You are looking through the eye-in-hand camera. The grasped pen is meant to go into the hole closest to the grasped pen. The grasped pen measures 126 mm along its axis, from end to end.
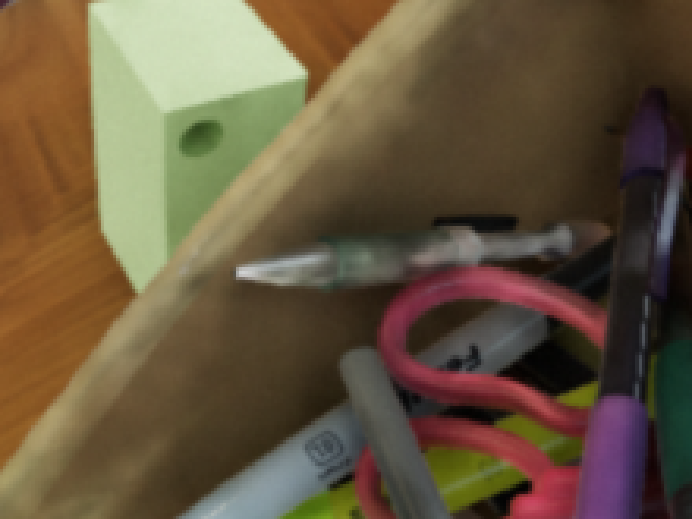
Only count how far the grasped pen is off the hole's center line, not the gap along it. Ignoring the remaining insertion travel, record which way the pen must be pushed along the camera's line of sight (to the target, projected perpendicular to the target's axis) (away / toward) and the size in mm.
Toward, 3.1 mm
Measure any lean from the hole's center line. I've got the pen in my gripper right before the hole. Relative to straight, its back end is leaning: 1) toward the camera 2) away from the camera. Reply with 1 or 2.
1
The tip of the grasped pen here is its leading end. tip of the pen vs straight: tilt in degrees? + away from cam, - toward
+5°
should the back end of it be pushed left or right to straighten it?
right
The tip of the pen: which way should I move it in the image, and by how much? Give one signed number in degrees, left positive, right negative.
12°
